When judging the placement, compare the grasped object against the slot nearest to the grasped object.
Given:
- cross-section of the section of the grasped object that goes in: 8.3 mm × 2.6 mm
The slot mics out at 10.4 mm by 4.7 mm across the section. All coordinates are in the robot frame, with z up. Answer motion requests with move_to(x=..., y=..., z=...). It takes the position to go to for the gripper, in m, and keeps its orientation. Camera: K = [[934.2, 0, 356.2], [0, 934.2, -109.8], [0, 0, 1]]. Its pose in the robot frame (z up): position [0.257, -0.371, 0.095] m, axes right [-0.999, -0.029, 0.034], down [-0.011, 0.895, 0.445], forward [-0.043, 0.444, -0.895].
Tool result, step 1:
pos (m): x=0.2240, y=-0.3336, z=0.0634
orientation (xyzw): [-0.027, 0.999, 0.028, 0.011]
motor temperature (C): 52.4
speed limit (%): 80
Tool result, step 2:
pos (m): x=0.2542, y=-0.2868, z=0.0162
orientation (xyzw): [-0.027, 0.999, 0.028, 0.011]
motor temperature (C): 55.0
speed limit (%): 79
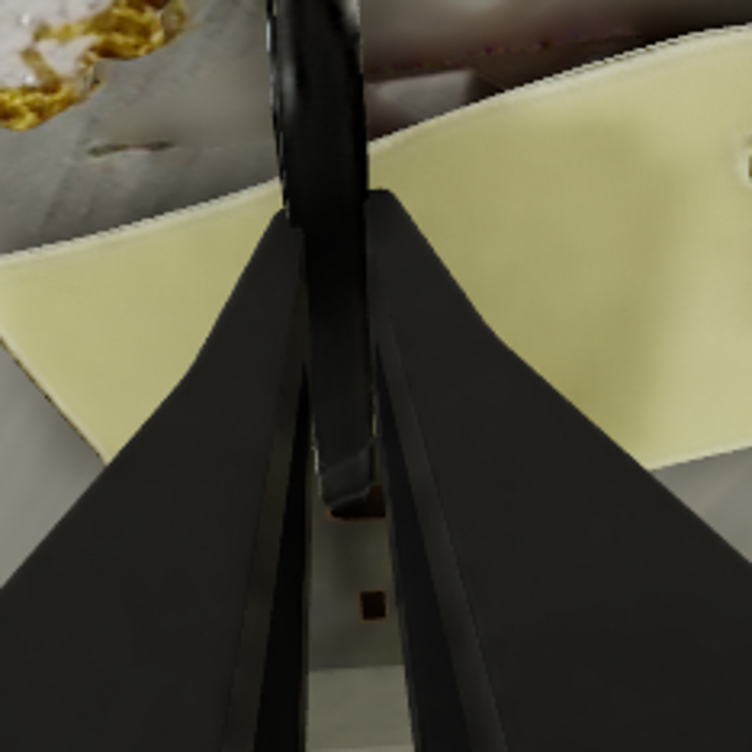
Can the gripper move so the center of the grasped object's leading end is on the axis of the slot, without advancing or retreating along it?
move_to(x=0.2514, y=-0.2868, z=0.0155)

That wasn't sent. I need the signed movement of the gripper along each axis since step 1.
x=0.0302, y=0.0468, z=-0.0472

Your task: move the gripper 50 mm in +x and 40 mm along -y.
move_to(x=0.3042, y=-0.3268, z=0.0162)

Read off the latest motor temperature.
55.0 C
